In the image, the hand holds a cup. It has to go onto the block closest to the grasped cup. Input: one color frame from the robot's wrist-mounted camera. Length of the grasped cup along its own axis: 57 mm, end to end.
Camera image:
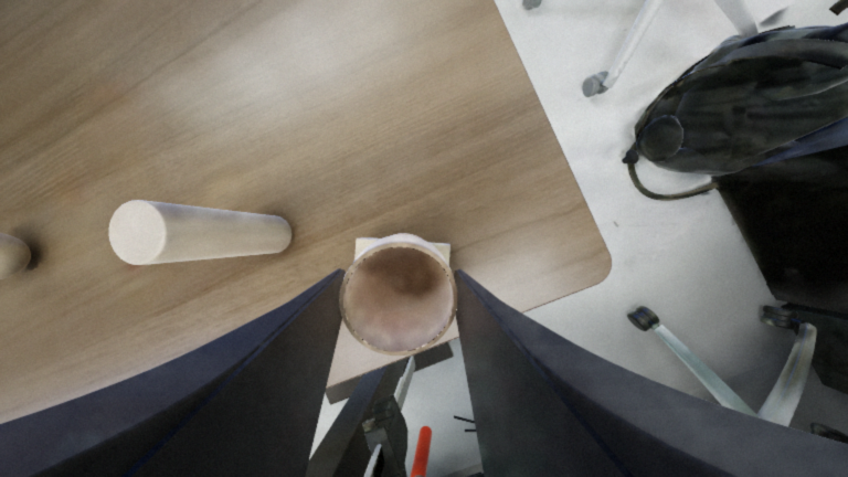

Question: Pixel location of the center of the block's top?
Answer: (400, 264)

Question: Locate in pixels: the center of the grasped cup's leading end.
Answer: (403, 266)

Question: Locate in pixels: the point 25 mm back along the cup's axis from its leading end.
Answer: (401, 278)

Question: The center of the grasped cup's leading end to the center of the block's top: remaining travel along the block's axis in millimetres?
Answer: Unclear from nearly end-on: about 0 to 11 mm. A side view would settle it.

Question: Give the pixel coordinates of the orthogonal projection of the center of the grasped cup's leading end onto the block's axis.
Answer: (398, 265)

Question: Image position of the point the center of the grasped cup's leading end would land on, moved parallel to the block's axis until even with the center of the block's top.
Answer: (404, 265)

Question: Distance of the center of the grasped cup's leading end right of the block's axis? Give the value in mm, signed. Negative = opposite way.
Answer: 2.9

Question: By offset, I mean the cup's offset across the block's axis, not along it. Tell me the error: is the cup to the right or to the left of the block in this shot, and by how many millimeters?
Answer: To the right, 2.9 millimeters

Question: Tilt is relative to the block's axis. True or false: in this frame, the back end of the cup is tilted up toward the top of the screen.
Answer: False

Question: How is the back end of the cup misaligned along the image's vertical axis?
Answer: Tilted down

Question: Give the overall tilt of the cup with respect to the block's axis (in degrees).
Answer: 12
